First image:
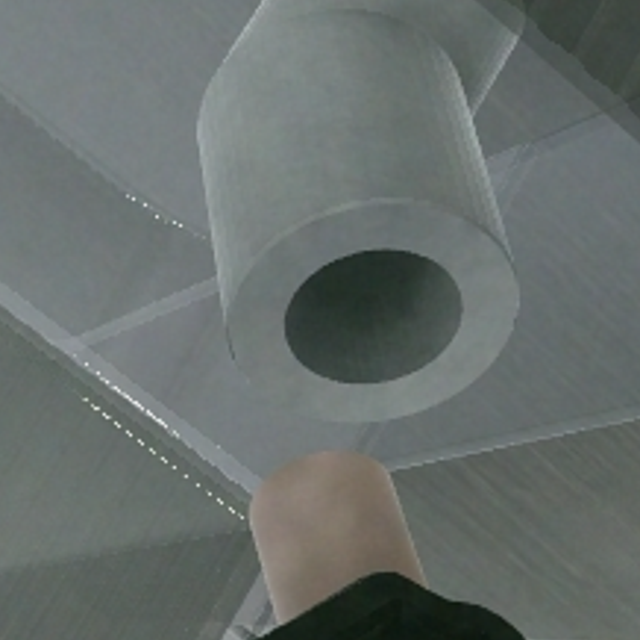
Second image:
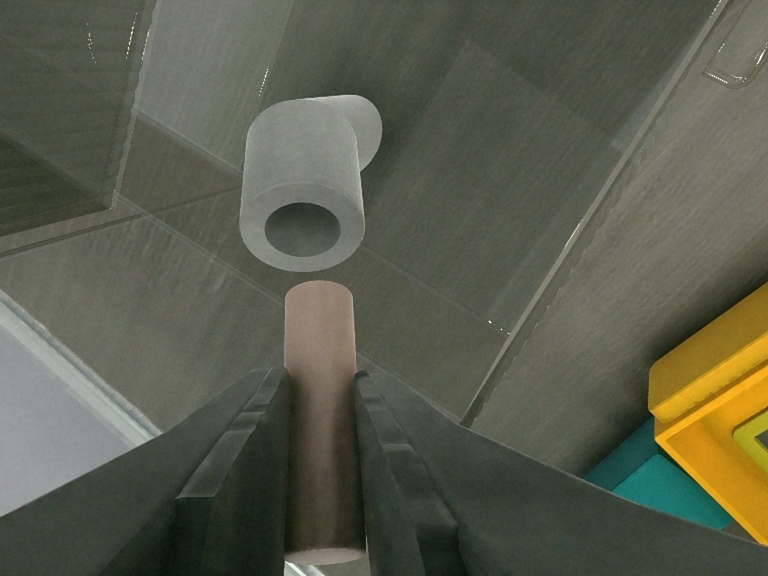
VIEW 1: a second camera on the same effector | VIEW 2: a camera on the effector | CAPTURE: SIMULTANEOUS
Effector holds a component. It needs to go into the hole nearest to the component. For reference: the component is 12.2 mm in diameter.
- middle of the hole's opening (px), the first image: (373, 318)
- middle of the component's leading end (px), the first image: (320, 501)
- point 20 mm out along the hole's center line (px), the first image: (406, 471)
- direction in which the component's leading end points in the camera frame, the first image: [-0.19, -0.72, 0.67]
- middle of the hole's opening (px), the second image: (302, 230)
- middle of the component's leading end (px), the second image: (319, 299)
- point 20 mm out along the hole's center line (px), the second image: (303, 299)
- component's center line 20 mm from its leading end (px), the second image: (321, 401)
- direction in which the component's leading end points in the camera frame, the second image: [-0.07, -0.83, 0.56]
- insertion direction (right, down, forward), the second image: [-0.09, -0.76, 0.64]
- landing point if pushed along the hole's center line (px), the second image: (316, 195)
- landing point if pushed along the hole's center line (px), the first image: (280, 275)

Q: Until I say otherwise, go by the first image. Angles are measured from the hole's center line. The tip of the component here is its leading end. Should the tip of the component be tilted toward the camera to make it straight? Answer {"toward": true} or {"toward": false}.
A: {"toward": false}

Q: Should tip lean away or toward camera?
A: away

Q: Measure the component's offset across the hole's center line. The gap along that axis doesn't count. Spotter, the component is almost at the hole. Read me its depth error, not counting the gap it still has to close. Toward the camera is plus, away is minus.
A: +7.6 mm

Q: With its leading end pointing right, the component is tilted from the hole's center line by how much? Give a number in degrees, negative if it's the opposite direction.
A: -6

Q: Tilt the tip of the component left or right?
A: Right

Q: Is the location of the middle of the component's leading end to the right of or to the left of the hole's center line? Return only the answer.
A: left
